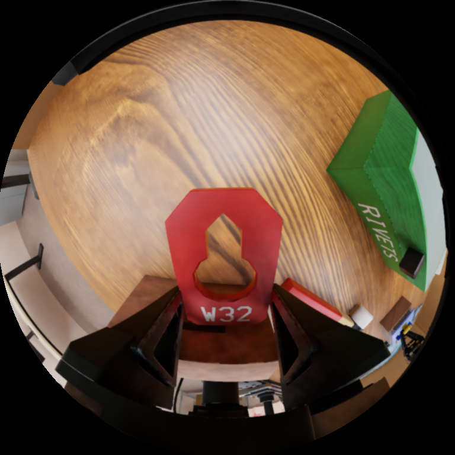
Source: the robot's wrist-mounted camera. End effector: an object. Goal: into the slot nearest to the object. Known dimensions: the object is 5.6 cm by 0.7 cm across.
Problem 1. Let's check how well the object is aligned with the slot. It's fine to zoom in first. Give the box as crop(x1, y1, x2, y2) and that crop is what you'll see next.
crop(100, 130, 330, 360)
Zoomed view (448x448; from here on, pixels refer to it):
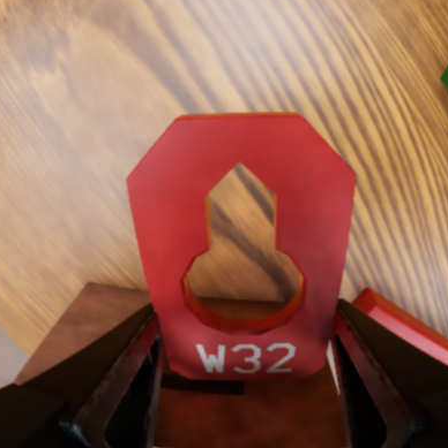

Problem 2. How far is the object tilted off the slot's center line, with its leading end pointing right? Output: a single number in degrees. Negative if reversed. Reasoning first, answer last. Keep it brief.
Leading end at x=247, y=373
50 mm back along its center line: x=243, y=273
If it were straight, that would be at x=260, y=263
The difference has a component of 18.5 px left
At about 3.41 px/mm, that's 18.5 / 3.41 = 5.4 mm
Its rear end leans asin(5.4 / 50) = 6° that way, so its leading end points right
Final answer: +6

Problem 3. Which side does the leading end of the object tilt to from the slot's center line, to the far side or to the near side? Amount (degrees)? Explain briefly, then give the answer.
Leading end at x=247, y=373
50 mm back along its center line: x=243, y=273
If it were straight, that would be at x=260, y=263
The difference has a component of 8.3 px to the near side
At about 1.73 px/mm, that's 8.3 / 1.73 = 4.8 mm
Its rear end leans asin(4.8 / 50) = 6° that way, so its leading end points to the far side
Final answer: Far side, 6 degrees

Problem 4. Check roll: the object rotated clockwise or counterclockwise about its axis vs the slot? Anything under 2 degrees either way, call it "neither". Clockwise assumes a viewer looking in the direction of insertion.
neither

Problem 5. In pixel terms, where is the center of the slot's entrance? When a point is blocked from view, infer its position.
x=173, y=381

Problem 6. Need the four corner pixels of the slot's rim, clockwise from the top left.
x=109, y=363, x=245, y=380, x=245, y=395, x=103, y=376

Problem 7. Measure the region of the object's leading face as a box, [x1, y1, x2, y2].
[185, 363, 309, 379]

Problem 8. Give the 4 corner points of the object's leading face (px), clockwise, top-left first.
x=187, y=365, x=307, y=363, x=309, y=377, x=185, y=379

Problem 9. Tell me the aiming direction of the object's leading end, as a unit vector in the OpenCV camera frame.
[0.02, 0.93, 0.36]

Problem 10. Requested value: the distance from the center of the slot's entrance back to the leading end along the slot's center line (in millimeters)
7.7 mm

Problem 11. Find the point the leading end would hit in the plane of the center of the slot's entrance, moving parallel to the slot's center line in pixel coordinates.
x=245, y=385
